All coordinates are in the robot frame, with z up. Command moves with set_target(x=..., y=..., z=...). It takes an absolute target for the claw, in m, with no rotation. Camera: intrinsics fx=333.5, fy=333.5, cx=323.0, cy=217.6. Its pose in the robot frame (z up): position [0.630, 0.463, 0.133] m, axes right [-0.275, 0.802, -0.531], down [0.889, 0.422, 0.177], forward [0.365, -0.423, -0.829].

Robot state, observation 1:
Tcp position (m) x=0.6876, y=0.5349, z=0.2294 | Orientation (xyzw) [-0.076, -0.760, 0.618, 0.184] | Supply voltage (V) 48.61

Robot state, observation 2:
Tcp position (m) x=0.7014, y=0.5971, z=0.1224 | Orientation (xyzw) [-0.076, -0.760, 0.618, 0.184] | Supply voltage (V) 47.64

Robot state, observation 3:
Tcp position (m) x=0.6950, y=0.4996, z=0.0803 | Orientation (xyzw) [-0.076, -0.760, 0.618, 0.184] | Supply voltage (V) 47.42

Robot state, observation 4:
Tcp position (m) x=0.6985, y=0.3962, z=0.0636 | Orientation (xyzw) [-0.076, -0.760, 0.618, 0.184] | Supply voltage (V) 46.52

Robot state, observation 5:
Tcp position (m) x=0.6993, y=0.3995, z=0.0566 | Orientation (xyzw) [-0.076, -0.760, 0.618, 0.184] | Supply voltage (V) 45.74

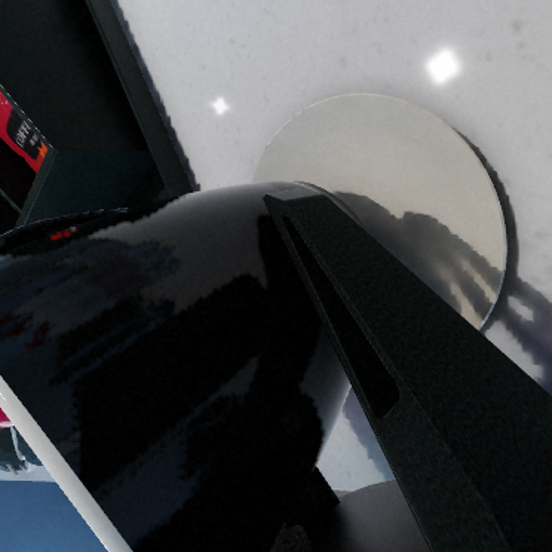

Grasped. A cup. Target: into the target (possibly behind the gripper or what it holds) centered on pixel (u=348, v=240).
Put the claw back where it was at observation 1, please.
set_target(x=0.6876, y=0.5349, z=0.2294)
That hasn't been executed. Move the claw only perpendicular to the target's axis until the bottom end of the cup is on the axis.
set_target(x=0.6912, y=0.4088, z=0.0566)
